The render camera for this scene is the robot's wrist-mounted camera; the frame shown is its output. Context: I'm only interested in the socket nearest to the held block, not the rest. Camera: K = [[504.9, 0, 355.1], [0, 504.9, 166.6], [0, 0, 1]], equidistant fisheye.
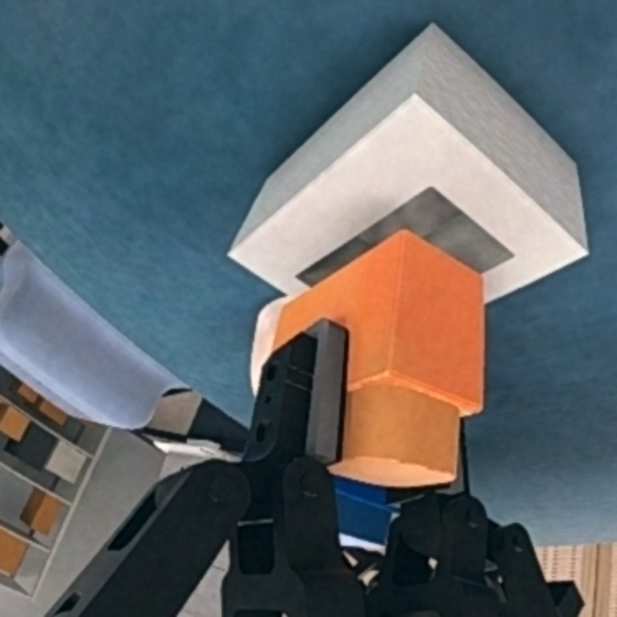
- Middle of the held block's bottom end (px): [374, 295]
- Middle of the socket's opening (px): [395, 268]
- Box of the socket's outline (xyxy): [293, 185, 516, 326]
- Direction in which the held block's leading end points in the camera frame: [0.14, -0.69, 0.71]
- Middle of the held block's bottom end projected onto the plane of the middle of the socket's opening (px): [380, 270]
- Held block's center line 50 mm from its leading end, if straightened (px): [332, 448]
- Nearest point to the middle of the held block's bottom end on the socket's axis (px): [390, 293]
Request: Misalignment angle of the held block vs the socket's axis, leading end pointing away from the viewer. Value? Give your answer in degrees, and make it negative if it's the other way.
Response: -3
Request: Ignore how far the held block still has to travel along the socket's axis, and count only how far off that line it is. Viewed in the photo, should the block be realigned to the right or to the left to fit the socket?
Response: Right
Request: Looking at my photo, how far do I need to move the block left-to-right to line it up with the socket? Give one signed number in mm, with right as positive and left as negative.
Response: +4.5 mm
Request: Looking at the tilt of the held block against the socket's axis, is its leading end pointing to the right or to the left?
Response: Left
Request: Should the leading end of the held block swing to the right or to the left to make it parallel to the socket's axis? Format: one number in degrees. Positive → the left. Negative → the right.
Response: -5
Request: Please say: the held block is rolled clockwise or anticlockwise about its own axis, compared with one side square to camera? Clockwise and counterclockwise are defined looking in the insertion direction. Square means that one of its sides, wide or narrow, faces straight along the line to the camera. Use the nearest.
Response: Clockwise
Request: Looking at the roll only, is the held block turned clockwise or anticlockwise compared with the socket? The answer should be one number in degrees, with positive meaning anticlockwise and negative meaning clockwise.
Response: 1
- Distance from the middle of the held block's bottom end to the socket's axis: 0.53 cm
